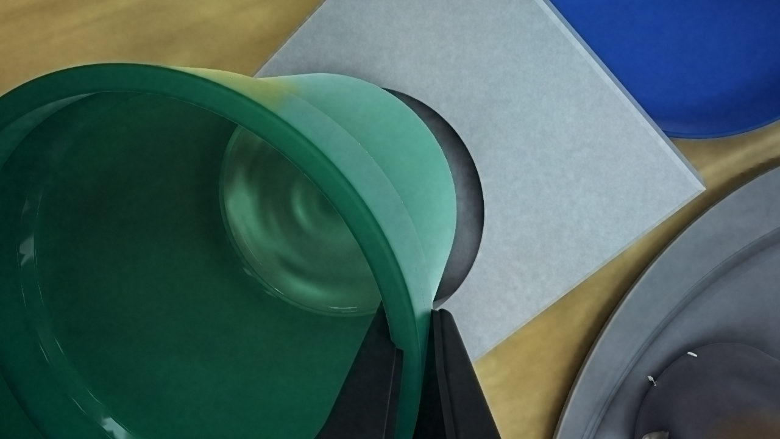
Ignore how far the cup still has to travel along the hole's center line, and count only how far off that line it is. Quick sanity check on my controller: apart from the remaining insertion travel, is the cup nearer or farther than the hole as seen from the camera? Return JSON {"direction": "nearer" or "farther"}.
{"direction": "nearer"}
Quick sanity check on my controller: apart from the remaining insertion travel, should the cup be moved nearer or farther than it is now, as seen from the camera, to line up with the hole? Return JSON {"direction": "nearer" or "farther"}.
{"direction": "farther"}
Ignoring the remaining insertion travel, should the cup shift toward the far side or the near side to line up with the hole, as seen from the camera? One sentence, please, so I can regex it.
It should shift toward the far side.
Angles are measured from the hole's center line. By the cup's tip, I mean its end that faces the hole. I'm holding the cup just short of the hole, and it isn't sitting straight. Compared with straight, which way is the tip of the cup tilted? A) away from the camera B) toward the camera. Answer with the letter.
A
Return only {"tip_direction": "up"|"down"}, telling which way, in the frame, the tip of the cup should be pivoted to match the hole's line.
{"tip_direction": "down"}
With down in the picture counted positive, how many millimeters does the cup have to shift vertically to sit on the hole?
4.3 mm
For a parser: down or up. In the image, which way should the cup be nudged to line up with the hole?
down
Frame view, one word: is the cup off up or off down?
up
